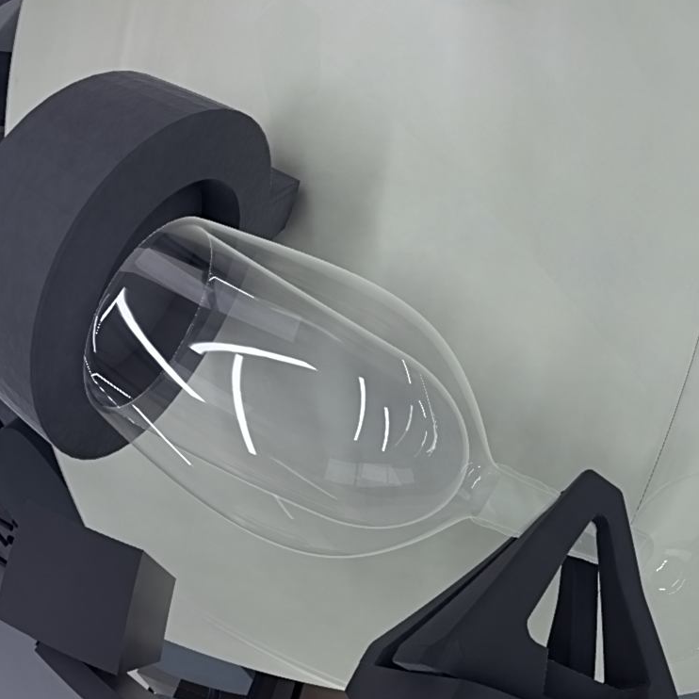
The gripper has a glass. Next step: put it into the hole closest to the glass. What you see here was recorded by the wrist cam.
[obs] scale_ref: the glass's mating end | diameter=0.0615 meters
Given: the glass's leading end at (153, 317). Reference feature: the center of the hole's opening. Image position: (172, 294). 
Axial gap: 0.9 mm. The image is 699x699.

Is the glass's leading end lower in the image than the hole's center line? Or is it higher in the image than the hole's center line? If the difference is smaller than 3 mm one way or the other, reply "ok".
Lower
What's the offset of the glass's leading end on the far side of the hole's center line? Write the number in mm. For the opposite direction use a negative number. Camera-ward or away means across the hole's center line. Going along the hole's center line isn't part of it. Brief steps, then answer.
Leading end at (153, 317), hole at (172, 294)
Gap along the axis ≈ 0.9 mm
Pushed straight in, it lands at (151, 315)
Its miss has a component of 8.8 px toward the camera
Scale that way ≈ 1.61 px/mm
Offset = 8.8 / 1.61 = 5.5 mm
Final answer: -5.5
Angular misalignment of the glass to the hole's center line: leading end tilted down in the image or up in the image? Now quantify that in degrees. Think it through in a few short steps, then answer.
Leading end at (153, 317)
50 mm back along its center line: (313, 409)
If it were straight, that would be at (313, 408)
The difference has a component of 0.6 px down in the image
At about 4.02 px/mm, that's 0.6 / 4.02 = 0.1 mm
Its tail end leans asin(0.1 / 50) = 0° that way
Final answer: 0 degrees
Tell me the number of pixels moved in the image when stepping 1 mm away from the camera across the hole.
1.6
